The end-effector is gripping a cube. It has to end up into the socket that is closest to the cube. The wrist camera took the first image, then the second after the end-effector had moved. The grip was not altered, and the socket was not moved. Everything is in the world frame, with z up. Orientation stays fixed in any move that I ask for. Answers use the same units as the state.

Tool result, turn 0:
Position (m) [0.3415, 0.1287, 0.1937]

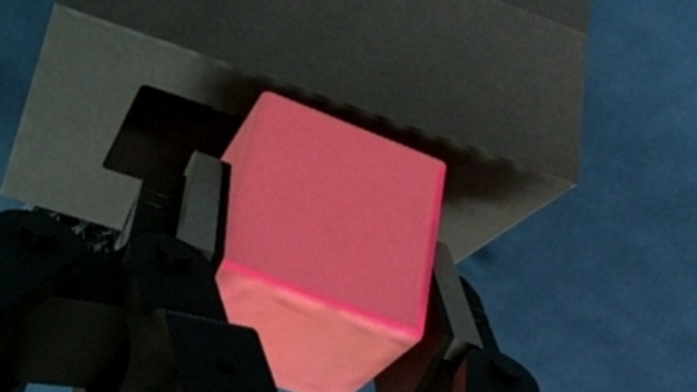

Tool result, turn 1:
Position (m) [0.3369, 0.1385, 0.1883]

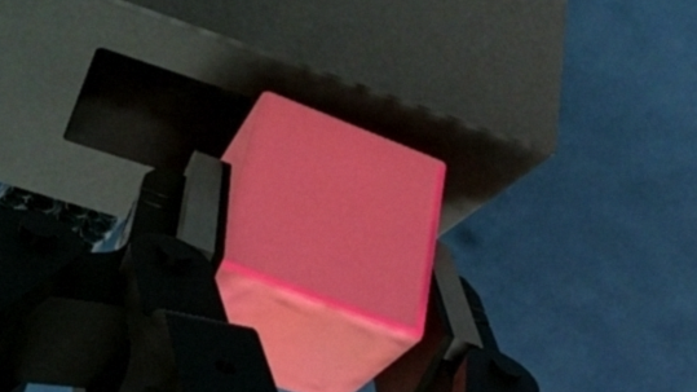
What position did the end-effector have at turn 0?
[0.3415, 0.1287, 0.1937]

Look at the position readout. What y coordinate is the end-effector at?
0.1385
